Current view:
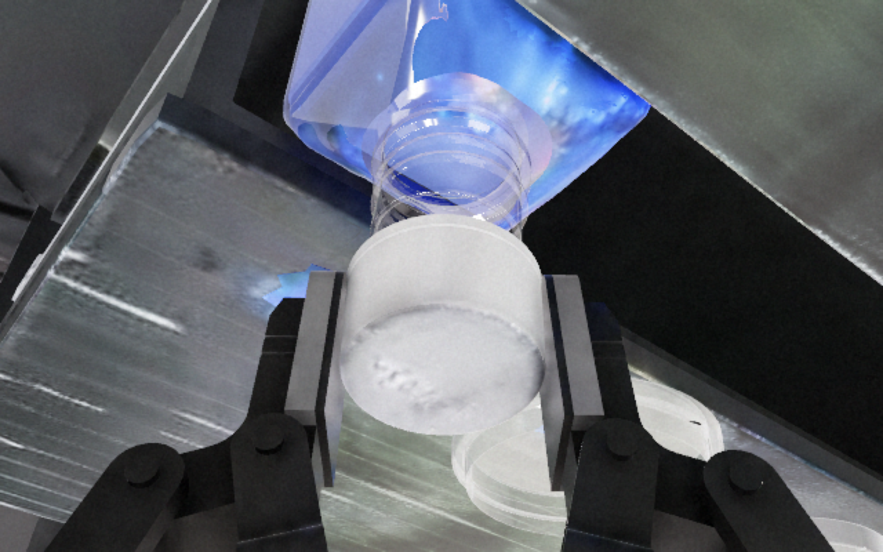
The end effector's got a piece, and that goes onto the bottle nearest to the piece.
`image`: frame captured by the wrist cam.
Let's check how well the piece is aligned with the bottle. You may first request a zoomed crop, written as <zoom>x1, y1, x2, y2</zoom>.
<zoom>230, 70, 610, 450</zoom>
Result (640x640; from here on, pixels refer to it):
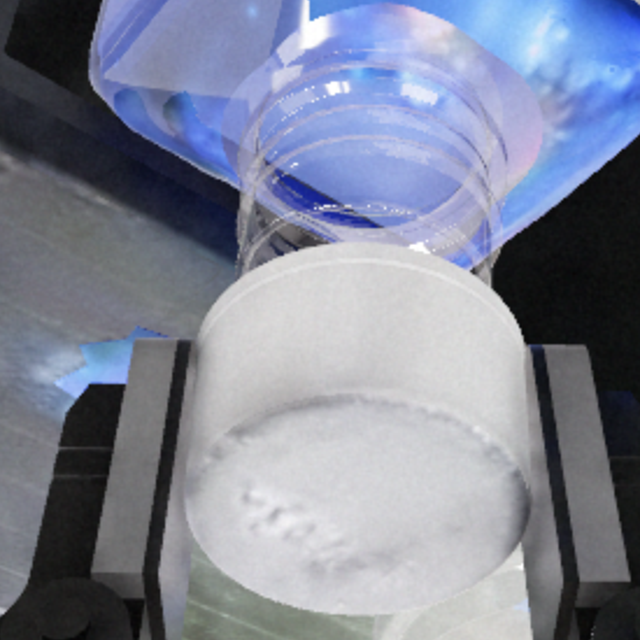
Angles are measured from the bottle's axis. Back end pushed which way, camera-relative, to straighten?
Away from the camera.
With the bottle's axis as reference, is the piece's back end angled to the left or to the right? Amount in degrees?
1° right
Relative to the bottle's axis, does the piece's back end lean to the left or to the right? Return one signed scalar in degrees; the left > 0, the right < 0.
-1
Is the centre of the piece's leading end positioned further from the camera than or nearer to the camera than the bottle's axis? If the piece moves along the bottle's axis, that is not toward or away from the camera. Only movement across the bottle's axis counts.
nearer
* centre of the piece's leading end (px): (360,368)
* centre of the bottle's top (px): (362,294)
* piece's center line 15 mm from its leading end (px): (358,459)
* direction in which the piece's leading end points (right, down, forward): [0.02, -0.69, 0.72]
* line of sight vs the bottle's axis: 48°
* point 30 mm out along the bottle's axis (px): (352,481)
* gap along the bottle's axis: 15.8 mm
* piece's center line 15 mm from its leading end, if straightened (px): (355,468)
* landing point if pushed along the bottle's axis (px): (364,275)
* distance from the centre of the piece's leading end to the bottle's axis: 3.8 mm
